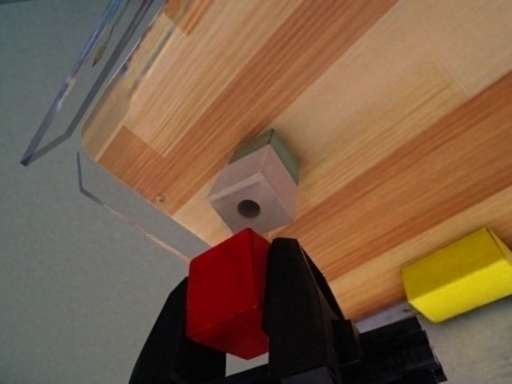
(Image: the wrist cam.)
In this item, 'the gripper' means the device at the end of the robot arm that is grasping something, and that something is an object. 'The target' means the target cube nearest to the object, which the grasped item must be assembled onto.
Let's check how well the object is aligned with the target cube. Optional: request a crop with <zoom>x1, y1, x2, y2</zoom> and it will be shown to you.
<zoom>120, 90, 410, 380</zoom>
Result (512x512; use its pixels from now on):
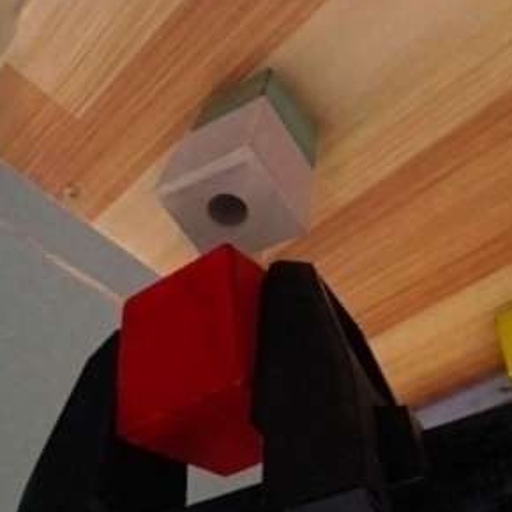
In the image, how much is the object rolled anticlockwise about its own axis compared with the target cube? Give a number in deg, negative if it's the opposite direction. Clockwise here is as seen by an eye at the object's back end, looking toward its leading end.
5
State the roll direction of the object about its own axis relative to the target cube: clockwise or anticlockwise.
anticlockwise
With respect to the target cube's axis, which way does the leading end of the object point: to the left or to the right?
left
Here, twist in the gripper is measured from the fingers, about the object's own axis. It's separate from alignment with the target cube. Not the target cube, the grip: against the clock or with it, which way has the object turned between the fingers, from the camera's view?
against
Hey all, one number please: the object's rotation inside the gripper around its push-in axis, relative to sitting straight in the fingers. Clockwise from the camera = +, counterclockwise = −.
-6°
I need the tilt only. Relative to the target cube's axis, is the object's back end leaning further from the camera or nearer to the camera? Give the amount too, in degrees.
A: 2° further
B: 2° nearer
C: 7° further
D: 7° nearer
C
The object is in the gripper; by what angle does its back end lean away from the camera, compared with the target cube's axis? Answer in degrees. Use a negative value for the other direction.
7
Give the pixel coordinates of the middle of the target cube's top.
(229,213)
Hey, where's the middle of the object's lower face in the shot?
(220,300)
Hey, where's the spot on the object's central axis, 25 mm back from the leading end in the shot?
(229,415)
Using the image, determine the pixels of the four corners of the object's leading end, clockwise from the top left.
(121,299), (229,236), (314,301), (213,351)
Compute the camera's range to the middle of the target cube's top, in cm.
14.9 cm
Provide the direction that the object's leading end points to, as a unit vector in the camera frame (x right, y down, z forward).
[-0.09, -0.69, 0.72]
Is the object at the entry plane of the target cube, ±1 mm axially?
no
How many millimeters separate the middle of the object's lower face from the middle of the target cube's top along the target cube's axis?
29.2 mm
